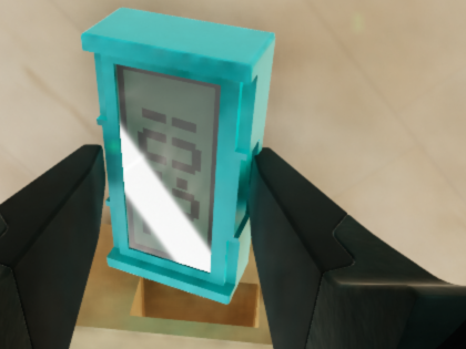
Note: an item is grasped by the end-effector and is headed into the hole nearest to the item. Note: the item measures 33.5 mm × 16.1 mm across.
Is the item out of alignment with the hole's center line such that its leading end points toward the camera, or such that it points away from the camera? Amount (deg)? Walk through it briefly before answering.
Leading end at (178, 264)
50 mm back along its center line: (179, 91)
If it were straight, that would be at (179, 81)
The difference has a component of 9.3 px toward the camera
At about 1.8 px/mm, that's 9.3 / 1.8 = 5.2 mm
Its back end leans asin(5.2 / 50) = 6° that way, so its leading end points away from the camera
So: Away, 6 degrees

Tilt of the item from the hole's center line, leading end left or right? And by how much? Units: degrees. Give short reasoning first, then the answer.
Leading end at (178, 264)
50 mm back along its center line: (179, 91)
If it were straight, that would be at (179, 81)
The difference has a component of 0.7 px right
At about 4.86 px/mm, that's 0.7 / 4.86 = 0.1 mm
Its back end leans asin(0.1 / 50) = 0° that way
So: 0 degrees

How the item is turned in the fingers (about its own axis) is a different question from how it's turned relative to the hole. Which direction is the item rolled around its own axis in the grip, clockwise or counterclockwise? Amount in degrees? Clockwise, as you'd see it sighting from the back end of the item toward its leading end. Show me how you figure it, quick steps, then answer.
Across its leading end, its midline runs from (121, 246) to (239, 283)
Square in the fingers, that would run from (114, 263) to (242, 265)
So it's rolled about 22° clockwise
So: Clockwise, 22 degrees

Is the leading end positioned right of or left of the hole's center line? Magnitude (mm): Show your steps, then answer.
Leading end at (178, 264), hole at (196, 299)
Gap along the axis ≈ 12.8 mm
Pushed straight in, it lands at (178, 299)
Its miss has a component of 18.2 px left
Scale that way ≈ 3.63 px/mm
Offset = 18.2 / 3.63 = 5.0 mm
So: Left, 5.0 mm

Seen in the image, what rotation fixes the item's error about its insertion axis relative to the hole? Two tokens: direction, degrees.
anticlockwise 16

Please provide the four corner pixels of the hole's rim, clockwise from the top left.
(141, 273), (259, 284), (258, 327), (129, 315)

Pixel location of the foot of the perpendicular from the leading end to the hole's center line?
(197, 263)
